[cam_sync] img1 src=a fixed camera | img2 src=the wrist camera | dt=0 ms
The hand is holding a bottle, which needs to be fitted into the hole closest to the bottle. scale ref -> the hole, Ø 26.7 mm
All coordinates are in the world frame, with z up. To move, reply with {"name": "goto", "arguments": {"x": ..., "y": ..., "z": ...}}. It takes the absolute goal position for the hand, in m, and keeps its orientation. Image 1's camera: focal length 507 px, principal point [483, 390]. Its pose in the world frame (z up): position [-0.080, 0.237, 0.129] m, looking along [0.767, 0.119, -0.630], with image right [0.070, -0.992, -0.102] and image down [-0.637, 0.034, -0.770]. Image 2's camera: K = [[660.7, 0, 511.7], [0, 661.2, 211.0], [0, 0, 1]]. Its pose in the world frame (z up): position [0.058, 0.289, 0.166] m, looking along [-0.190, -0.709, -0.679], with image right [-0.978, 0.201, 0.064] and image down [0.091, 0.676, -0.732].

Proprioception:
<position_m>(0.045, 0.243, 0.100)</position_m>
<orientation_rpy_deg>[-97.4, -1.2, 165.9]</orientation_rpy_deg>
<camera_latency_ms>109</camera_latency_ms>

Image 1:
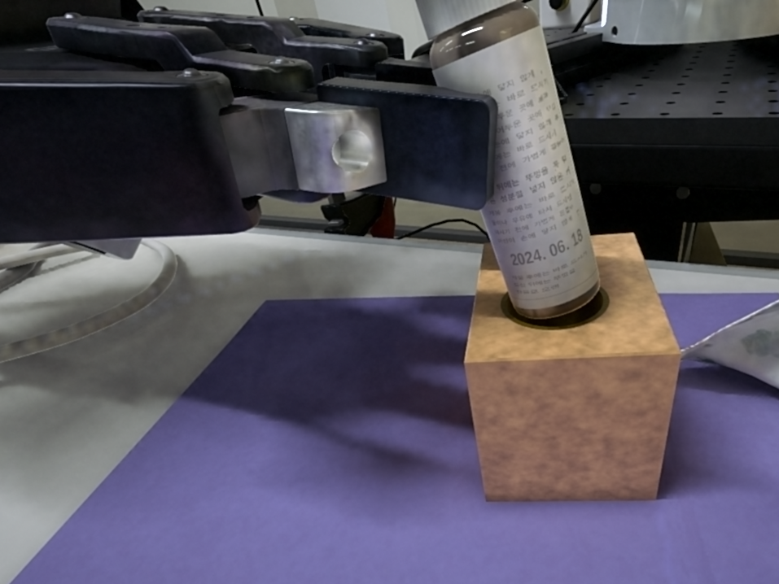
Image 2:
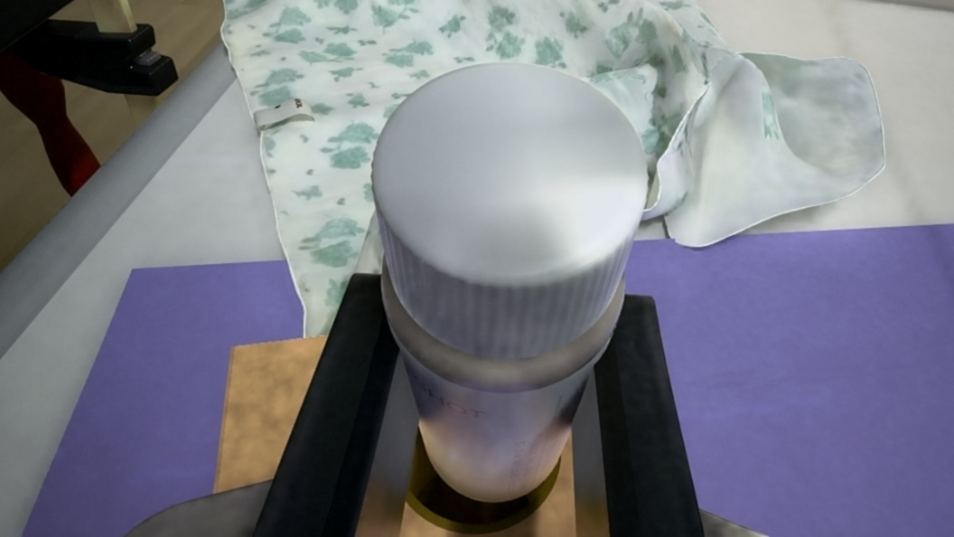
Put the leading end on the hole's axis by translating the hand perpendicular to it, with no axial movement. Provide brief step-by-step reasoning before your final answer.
Now at (0.045, 0.243, 0.100)
Move by (0.003, 0.001, 0.000)
x: 0.045 + 0.003 = 0.048
y: 0.243 + 0.001 = 0.244
z: 0.100 + 0.000 = 0.100
Answer: {"name": "goto", "arguments": {"x": 0.048, "y": 0.244, "z": 0.100}}
